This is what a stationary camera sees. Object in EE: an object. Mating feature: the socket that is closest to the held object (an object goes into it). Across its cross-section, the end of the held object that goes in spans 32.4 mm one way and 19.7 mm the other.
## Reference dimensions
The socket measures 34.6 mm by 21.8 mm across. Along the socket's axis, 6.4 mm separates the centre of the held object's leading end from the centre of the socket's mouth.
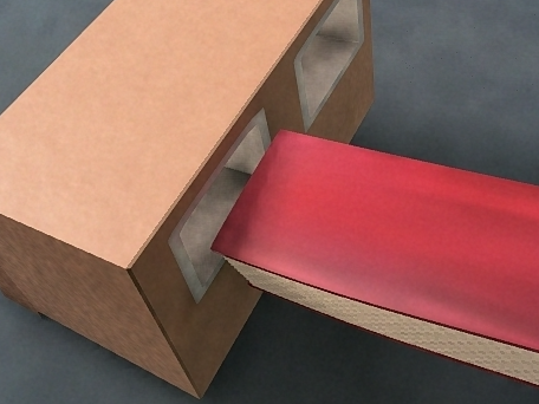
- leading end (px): (264, 207)
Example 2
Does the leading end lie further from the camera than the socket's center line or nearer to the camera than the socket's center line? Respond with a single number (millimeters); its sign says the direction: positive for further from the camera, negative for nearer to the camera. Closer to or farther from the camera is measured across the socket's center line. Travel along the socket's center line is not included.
+4.8
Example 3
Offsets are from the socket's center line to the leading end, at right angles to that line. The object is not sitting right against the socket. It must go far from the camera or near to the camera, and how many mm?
Near to the camera, by 4.8 mm.
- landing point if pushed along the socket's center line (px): (240, 200)
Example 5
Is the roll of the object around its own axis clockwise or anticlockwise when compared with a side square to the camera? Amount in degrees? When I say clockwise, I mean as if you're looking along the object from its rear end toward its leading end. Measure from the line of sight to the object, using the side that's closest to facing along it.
clockwise, 22°
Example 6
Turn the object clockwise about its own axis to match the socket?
yes
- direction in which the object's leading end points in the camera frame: [-0.65, -0.16, 0.74]
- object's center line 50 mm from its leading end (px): (490, 269)
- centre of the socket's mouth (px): (229, 203)
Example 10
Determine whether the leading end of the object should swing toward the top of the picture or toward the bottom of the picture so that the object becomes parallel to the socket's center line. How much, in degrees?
up, 2°
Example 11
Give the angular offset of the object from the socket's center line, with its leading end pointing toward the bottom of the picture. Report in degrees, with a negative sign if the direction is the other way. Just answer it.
+2
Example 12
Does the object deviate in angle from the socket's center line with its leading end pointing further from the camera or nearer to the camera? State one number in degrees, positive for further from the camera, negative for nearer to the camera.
+15
